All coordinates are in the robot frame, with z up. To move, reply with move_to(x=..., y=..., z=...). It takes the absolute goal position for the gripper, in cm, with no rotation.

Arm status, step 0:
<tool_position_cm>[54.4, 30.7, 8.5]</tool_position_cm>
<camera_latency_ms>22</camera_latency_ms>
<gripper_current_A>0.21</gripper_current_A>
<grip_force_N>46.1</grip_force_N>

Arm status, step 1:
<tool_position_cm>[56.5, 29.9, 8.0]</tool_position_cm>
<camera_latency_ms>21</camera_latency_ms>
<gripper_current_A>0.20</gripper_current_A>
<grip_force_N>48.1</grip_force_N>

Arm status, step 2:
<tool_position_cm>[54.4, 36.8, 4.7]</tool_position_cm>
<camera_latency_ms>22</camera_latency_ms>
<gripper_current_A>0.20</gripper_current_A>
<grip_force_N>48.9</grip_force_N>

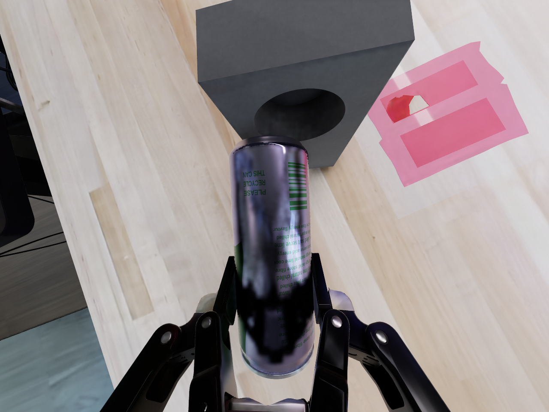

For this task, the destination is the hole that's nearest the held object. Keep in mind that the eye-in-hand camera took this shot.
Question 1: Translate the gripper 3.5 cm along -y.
move_to(x=54.4, y=33.3, z=4.7)
